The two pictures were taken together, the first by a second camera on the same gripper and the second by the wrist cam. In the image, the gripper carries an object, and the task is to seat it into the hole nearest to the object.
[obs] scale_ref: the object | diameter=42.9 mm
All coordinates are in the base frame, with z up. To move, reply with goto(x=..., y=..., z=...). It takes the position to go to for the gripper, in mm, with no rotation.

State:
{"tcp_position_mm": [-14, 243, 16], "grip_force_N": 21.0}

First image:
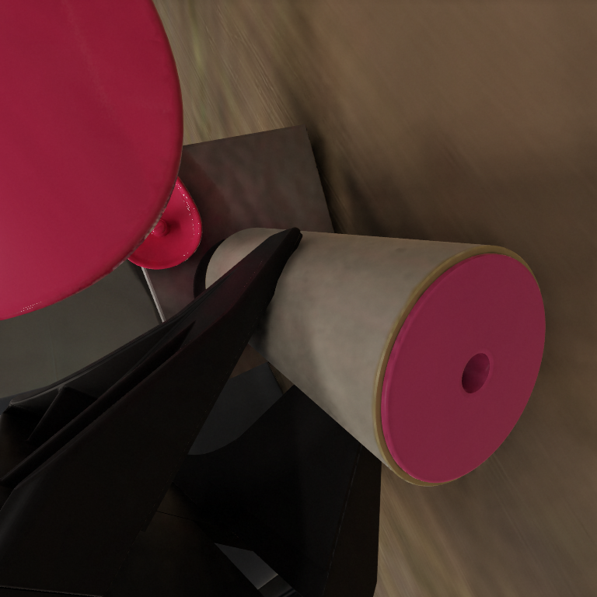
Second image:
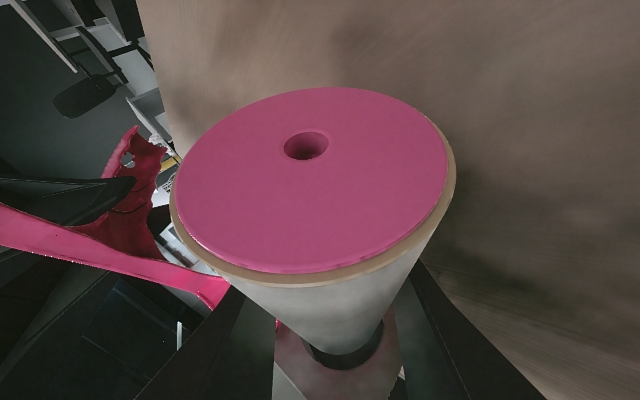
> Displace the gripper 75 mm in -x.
goto(x=-89, y=243, z=16)
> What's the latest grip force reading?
21.0 N
